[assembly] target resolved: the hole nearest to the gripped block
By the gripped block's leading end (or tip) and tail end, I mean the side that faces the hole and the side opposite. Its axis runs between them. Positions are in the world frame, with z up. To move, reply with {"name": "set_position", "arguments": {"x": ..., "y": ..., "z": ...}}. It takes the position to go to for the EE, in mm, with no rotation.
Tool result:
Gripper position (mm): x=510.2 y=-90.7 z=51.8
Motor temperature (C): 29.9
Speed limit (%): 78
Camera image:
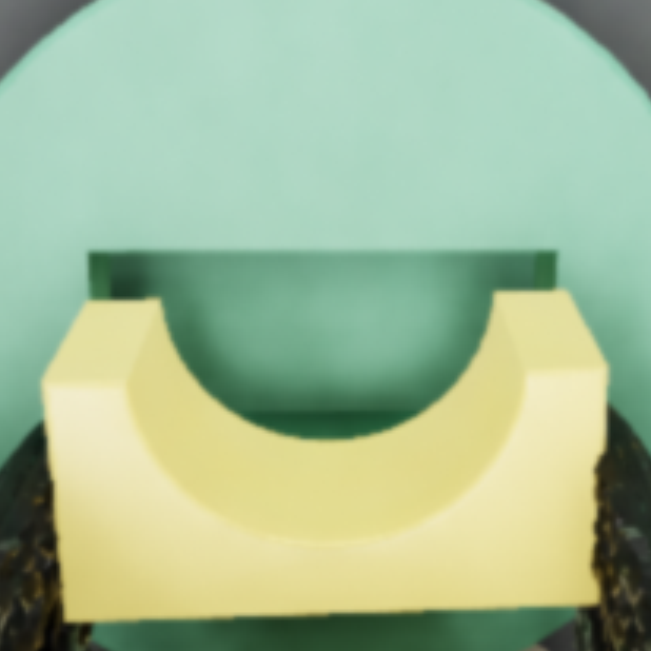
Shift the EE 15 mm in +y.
{"name": "set_position", "arguments": {"x": 510.2, "y": -75.7, "z": 51.8}}
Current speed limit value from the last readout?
78%
